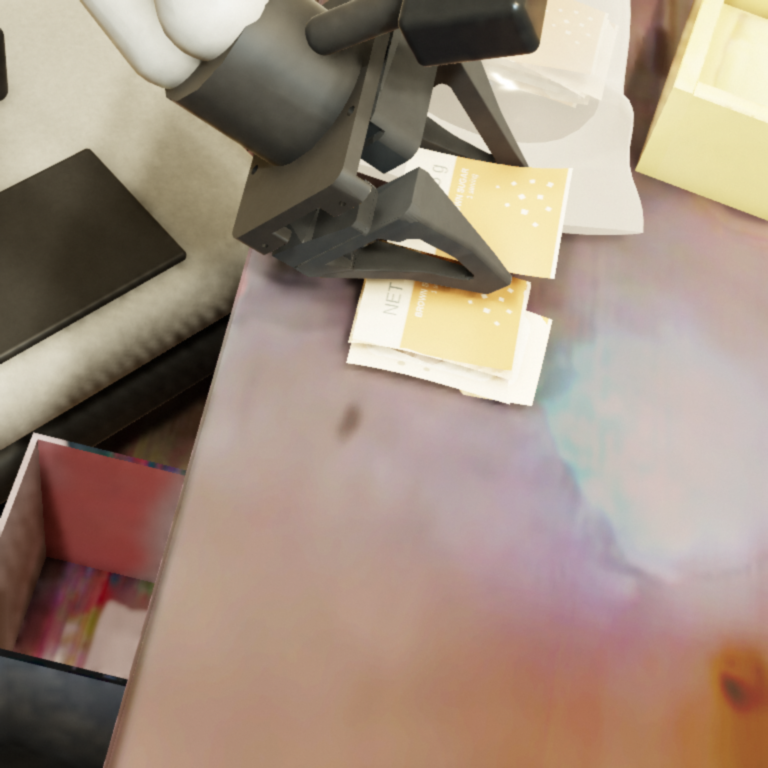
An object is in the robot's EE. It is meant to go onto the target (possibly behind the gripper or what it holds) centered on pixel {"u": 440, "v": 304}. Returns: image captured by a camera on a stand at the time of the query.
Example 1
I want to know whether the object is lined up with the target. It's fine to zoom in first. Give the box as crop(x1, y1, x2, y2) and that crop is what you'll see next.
crop(260, 50, 680, 470)
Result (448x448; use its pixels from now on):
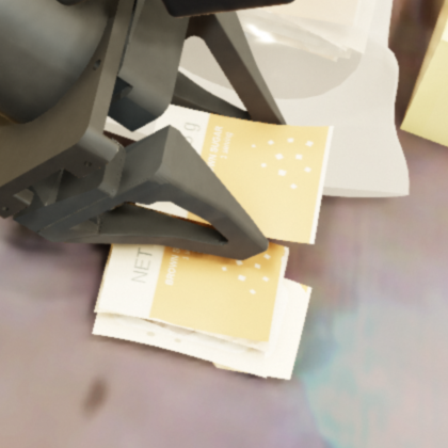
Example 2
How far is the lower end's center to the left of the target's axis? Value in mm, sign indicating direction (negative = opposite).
-3.9
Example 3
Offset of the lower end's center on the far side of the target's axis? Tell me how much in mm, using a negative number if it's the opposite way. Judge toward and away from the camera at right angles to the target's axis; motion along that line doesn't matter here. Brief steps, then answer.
Lower end at (233, 181), target at (192, 271)
Gap along the axis ≈ 21.9 mm
Pushed straight on, it lands at (221, 217)
Its miss has a component of 59.8 px further from the camera
Scale that way ≈ 2.1 px/mm
Offset = 59.8 / 2.1 = 28.5 mm
Final answer: +28.5
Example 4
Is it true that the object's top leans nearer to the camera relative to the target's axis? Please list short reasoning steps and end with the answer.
If it were straight, the object would be seen about 41° from end-on
It's seen about 36° from end-on
Its top leans 41 - 36 = 5° nearer to the camera, so its lower end points further from the camera
Final answer: yes
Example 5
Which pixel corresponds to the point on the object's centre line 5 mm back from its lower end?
(235, 173)
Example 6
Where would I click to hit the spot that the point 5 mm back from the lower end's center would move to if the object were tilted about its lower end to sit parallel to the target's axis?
(236, 173)
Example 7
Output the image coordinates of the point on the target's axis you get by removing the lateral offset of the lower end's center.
(203, 235)
